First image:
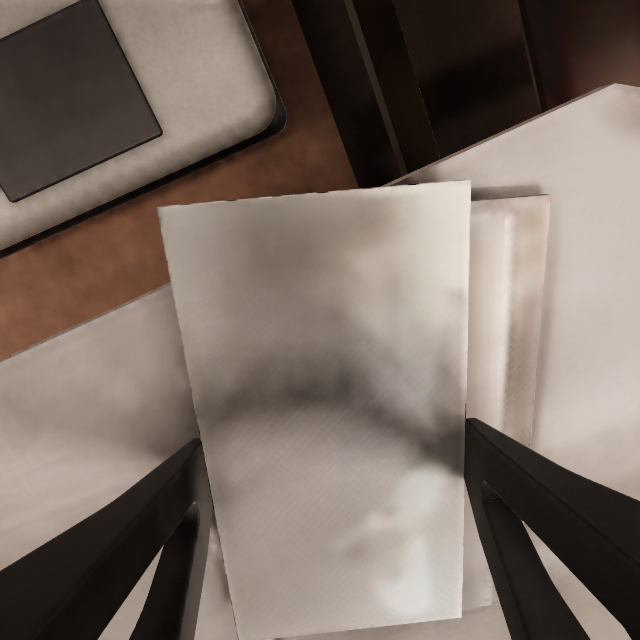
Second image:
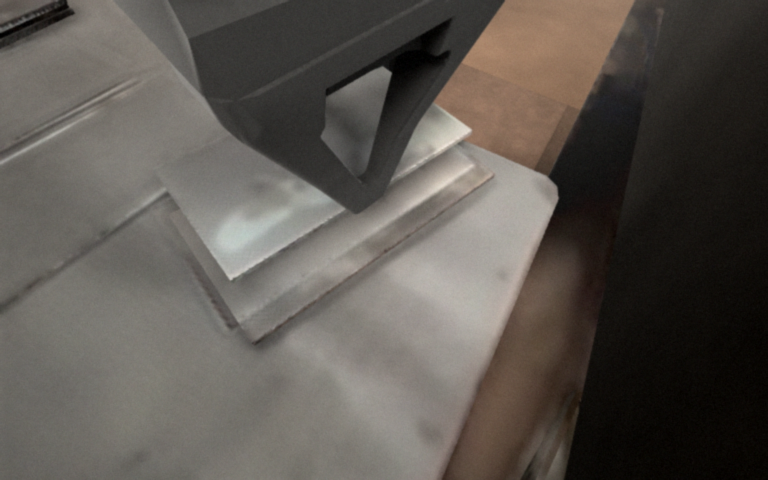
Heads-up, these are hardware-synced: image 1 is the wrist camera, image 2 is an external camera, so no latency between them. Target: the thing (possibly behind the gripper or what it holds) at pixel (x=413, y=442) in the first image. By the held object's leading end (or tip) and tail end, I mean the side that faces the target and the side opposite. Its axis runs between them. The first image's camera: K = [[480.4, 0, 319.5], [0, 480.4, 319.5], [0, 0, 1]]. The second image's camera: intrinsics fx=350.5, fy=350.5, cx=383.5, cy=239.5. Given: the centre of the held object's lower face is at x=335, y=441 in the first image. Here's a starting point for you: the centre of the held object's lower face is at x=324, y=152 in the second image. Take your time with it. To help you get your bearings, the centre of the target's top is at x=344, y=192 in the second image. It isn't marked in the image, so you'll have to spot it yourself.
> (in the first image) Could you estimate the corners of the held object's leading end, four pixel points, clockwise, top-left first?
x=159, y=206, x=466, y=179, x=458, y=608, x=239, y=632
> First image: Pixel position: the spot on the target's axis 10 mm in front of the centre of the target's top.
x=424, y=466
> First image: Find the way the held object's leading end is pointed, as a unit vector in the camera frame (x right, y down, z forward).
[-0.06, -0.32, 0.94]
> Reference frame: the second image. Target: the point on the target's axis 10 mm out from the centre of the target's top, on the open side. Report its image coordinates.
x=343, y=174
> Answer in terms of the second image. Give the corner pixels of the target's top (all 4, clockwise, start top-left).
x=166, y=213, x=401, y=99, x=496, y=173, x=251, y=345
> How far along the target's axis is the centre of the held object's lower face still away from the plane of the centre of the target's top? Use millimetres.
3 mm
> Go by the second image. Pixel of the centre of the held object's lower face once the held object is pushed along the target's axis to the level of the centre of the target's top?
x=325, y=158
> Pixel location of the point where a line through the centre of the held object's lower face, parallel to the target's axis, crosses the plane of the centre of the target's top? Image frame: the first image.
x=333, y=434
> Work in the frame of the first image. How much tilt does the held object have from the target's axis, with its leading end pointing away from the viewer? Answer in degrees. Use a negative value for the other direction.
0.0
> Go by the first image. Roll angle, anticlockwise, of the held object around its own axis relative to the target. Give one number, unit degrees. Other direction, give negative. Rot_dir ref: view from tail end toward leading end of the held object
+0.6
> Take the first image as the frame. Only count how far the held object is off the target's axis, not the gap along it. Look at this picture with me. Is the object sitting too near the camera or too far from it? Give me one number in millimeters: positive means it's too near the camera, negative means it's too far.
+9 mm
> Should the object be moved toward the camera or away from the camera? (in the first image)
away from the camera
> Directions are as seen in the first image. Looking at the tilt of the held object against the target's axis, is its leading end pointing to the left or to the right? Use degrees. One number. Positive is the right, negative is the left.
+1.0
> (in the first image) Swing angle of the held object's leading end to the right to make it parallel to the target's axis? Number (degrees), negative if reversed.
-1.0
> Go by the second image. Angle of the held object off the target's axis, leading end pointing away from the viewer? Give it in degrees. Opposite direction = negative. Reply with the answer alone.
-0.7
